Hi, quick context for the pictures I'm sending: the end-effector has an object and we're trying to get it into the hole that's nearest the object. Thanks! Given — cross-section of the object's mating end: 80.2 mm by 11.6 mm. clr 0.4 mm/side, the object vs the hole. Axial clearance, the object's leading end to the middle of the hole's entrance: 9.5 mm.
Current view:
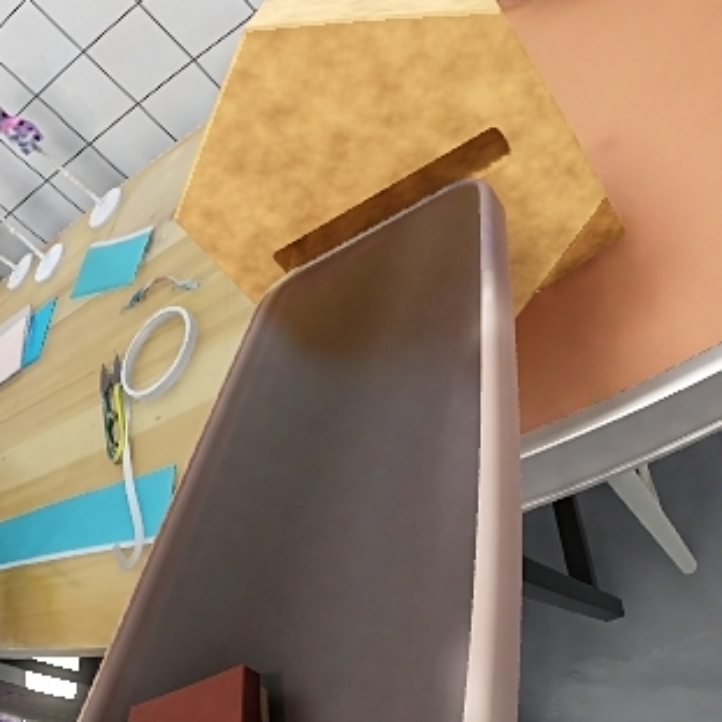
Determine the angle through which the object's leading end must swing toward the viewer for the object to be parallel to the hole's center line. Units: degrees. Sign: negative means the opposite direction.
+1

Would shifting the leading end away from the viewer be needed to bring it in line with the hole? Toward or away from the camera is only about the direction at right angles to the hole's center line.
no

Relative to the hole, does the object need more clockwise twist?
Yes.

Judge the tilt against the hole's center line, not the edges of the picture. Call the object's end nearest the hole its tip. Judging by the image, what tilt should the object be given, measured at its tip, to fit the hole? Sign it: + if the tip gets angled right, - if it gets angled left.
-6°

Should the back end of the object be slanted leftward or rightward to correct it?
It should be slanted rightward.

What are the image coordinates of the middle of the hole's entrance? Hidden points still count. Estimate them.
(387, 208)

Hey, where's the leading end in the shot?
(376, 241)

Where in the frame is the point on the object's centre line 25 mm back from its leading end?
(364, 294)

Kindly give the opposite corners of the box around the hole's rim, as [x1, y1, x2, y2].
[269, 124, 517, 281]

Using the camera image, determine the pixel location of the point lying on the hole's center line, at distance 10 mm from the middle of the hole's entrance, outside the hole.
(387, 227)

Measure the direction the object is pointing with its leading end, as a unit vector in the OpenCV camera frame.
[0.18, -0.51, 0.84]

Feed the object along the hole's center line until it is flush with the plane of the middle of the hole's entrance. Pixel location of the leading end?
(377, 224)

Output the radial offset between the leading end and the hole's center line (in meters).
0.0062 m

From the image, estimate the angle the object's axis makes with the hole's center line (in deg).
6 degrees
